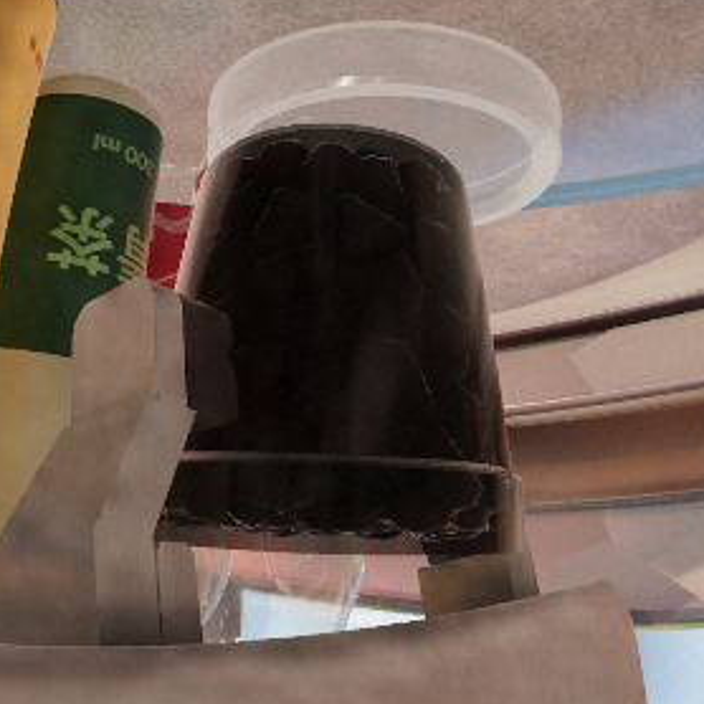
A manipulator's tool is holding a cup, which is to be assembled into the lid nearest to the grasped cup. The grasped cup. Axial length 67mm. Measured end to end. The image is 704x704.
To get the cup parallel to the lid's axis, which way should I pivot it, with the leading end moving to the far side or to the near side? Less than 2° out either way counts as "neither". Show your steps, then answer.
If it were straight, the cup would be seen about 66° from end-on
It's seen about 62° from end-on
Its rear end leans 66 - 62 = 4° to the near side, so its leading end points to the far side
So: Near side
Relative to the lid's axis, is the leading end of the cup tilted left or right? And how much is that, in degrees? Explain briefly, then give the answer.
Leading end at [334, 192]
50 mm back along its center line: [325, 456]
If it were straight, that would be at [324, 458]
The difference has a component of 1.0 px right
At about 5.9 px/mm, that's 1.0 / 5.9 = 0.2 mm
Its rear end leans asin(0.2 / 50) = 0° that way
So: 0°
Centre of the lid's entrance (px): [384, 176]
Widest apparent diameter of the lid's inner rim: 307 px
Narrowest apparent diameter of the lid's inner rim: 135 px
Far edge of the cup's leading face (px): [336, 246]
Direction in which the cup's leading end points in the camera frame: [0.02, -0.87, 0.50]
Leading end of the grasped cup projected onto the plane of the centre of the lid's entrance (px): [334, 175]
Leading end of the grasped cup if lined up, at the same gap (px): [384, 193]
